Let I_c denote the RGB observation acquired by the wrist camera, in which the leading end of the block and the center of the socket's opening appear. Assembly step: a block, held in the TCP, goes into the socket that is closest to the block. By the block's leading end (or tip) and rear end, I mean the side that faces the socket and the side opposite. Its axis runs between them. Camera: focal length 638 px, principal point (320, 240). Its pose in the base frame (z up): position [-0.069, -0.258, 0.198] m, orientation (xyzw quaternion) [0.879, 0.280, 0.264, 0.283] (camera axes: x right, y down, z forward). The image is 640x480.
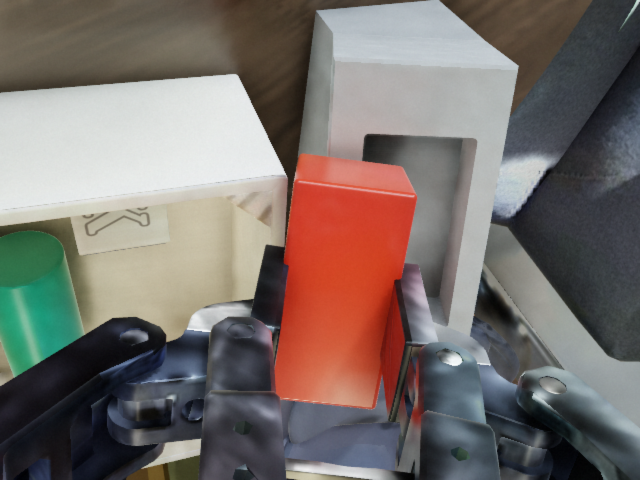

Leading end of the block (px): (335, 259)
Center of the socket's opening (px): (409, 237)
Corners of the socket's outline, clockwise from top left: (364, 132), (478, 138), (447, 328), (349, 323)
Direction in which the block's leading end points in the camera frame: [0.00, -0.34, 0.94]
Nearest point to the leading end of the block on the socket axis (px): (410, 242)
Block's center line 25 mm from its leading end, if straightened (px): (336, 305)
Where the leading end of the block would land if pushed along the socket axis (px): (335, 254)
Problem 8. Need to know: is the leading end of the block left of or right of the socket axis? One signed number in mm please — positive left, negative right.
22
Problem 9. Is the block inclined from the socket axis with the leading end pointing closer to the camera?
No
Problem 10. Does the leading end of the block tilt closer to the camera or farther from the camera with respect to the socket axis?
Farther
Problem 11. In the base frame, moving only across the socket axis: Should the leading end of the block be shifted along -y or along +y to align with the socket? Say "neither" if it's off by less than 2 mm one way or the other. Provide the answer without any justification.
+y
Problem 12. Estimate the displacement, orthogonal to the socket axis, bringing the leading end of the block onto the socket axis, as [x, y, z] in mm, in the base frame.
[11.6, 17.8, 5.3]
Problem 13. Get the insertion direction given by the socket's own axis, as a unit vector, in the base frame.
[0.42, 0.00, -0.91]
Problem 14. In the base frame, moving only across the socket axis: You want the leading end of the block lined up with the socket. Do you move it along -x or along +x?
+x
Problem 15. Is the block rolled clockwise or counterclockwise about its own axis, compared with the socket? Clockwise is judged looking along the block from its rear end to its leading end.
Clockwise
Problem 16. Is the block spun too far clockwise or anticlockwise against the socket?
clockwise
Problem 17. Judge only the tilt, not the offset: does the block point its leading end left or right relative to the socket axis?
Left
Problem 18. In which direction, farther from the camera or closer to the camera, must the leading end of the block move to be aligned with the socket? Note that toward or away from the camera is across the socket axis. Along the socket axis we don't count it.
Closer
